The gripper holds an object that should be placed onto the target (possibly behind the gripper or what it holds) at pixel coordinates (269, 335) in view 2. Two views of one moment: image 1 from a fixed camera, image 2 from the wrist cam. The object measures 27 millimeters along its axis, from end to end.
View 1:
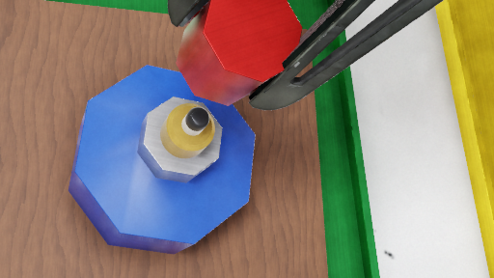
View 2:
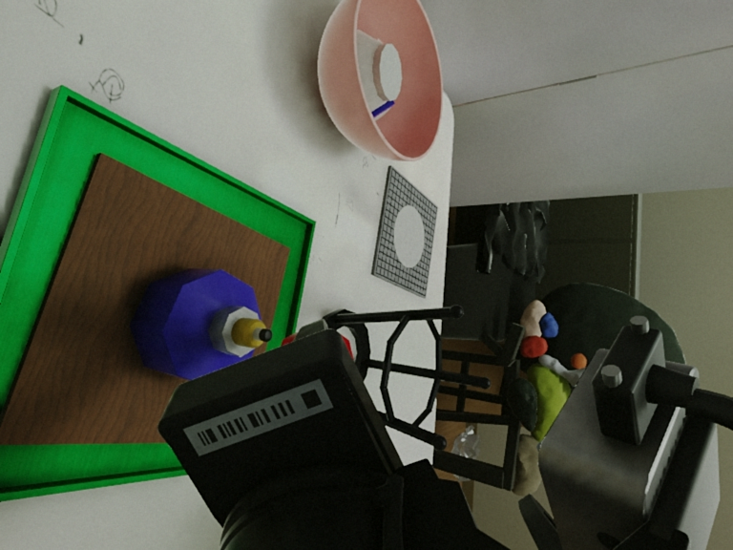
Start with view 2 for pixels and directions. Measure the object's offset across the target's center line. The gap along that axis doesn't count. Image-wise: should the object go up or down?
Up

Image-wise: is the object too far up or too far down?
Too far down

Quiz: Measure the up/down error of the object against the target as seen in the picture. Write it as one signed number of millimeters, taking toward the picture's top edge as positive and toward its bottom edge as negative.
-9 mm

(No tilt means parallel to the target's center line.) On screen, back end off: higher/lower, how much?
Higher, 6°

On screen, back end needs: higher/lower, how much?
Lower, 6°

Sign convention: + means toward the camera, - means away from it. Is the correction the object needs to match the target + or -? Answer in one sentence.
The correction is -.

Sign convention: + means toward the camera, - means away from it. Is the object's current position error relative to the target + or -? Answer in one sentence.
The error is +.
